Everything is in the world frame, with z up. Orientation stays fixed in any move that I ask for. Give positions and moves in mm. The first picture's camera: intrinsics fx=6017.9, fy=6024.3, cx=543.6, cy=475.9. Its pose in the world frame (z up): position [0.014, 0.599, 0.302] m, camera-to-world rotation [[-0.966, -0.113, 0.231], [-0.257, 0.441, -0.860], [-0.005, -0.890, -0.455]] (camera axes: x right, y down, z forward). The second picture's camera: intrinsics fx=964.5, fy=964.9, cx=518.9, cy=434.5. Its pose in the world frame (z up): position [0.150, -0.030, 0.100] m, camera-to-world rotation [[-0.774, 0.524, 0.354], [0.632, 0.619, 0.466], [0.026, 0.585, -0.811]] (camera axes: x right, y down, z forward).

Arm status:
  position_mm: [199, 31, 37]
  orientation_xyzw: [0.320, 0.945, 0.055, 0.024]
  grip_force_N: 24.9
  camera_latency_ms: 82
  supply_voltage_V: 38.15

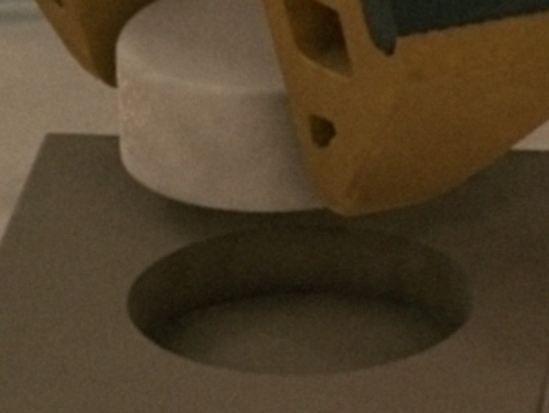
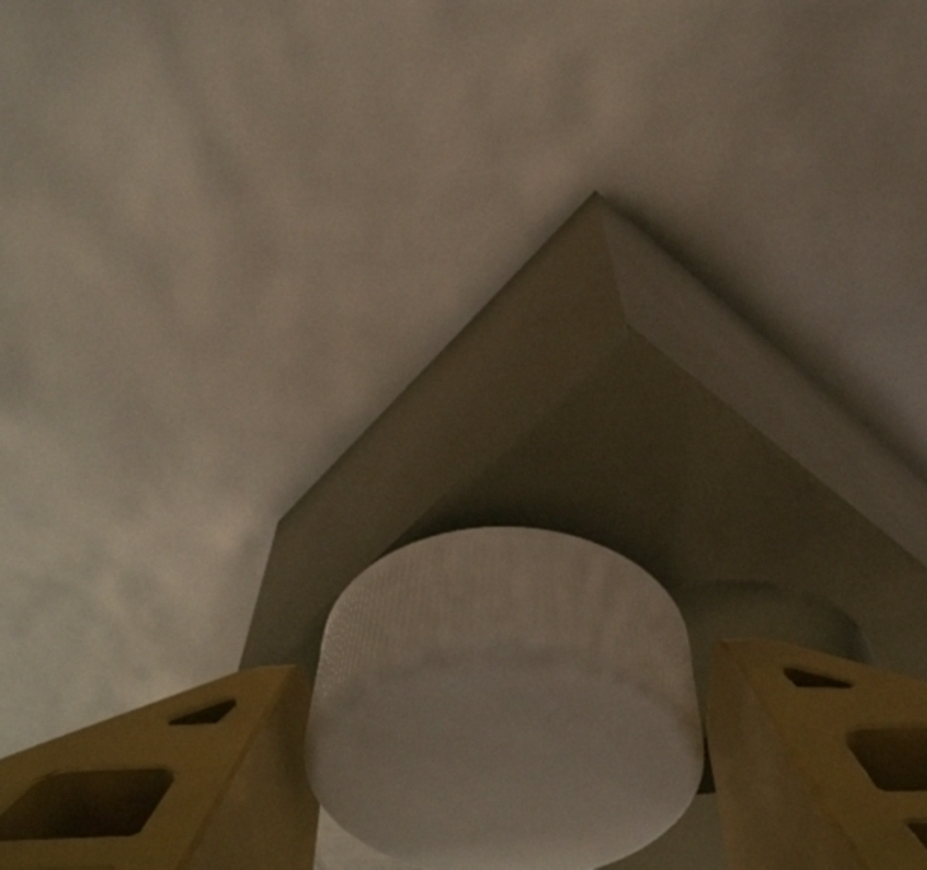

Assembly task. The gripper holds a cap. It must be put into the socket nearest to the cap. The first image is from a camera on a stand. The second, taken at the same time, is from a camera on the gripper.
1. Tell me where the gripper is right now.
[199, 31, 37]
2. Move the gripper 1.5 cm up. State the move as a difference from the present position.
[0, 0, 15]
